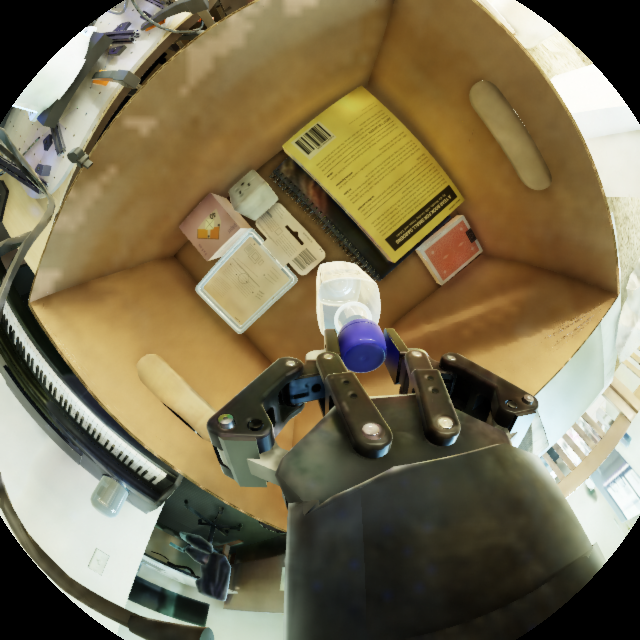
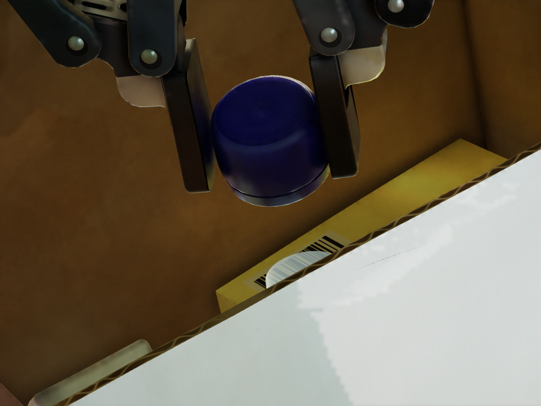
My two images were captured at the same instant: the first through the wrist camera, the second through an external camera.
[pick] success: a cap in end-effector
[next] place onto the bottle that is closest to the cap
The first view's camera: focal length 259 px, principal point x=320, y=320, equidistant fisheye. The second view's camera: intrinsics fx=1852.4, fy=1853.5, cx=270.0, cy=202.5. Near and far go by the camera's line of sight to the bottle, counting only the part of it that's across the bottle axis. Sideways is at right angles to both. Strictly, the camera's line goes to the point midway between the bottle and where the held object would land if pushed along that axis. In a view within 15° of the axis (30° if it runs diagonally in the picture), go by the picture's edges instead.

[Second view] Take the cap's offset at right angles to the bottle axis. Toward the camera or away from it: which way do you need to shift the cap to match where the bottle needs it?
Toward
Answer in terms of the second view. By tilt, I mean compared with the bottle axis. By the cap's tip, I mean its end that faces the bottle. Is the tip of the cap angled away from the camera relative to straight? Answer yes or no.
yes
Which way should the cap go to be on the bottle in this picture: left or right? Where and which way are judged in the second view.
right
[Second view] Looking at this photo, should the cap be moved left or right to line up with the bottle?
It should be moved right.
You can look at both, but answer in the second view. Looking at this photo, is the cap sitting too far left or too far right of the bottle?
It's sitting too far left.
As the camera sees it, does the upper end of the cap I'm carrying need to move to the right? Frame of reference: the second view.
Yes
